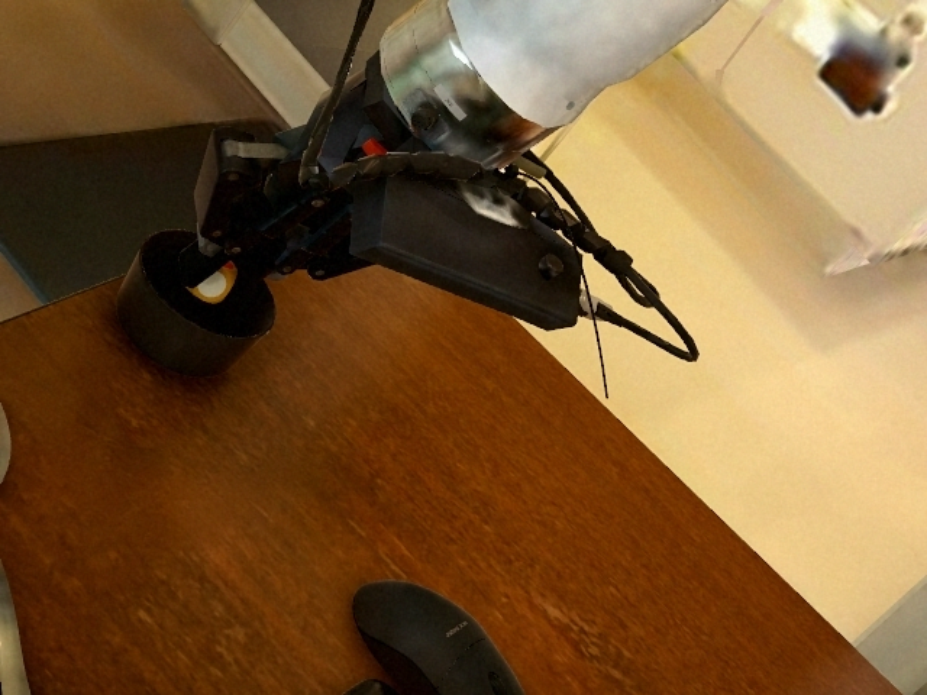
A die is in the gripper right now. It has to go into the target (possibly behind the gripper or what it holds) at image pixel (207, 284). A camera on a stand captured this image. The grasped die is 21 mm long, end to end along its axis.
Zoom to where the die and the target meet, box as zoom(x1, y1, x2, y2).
zoom(50, 180, 320, 450)
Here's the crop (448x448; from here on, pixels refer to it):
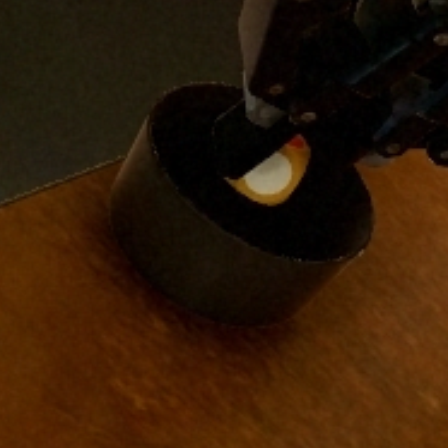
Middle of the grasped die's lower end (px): (248, 186)
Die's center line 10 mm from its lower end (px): (264, 161)
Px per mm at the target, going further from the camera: 1.6
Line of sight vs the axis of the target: 58°
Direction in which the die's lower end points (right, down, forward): [-0.56, 0.78, 0.27]
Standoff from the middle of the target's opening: 2.4 mm
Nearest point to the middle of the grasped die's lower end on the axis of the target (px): (265, 168)
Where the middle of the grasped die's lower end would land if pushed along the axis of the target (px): (244, 191)

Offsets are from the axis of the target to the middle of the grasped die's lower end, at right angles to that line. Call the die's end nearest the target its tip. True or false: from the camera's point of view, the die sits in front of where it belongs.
True

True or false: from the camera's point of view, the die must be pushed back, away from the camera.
True

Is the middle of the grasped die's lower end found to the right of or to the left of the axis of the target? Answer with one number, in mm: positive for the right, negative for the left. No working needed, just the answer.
-0.9

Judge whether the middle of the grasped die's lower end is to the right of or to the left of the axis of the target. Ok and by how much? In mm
0.9 mm left

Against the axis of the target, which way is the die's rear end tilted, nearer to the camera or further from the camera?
Further

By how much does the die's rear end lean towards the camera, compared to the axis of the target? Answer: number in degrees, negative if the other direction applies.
-14
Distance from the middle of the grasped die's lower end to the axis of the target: 15.0 mm
